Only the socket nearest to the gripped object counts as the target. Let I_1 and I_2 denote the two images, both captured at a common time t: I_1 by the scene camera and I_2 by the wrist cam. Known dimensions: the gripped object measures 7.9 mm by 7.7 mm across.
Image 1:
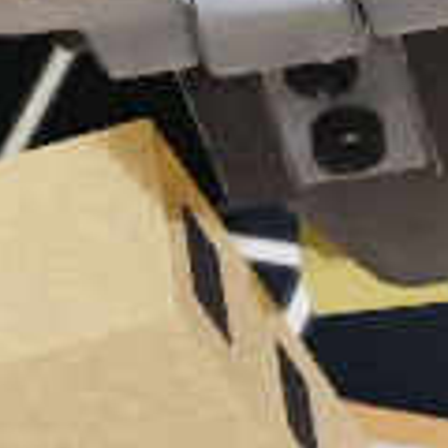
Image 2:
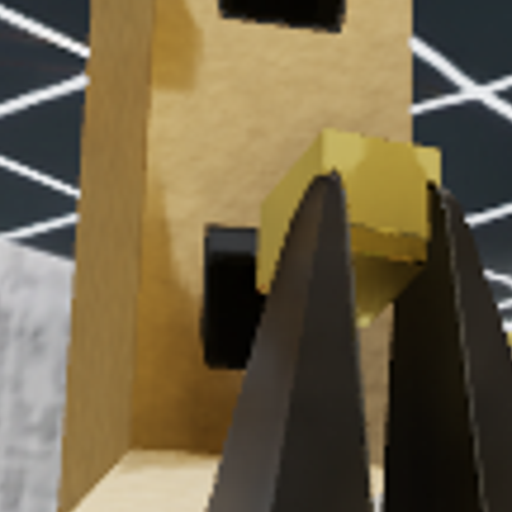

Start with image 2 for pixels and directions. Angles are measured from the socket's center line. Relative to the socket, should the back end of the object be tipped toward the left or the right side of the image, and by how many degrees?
Toward the left side, 6 degrees

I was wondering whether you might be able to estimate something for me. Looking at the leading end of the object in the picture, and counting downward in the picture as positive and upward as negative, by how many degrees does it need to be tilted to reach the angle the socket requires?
-7°
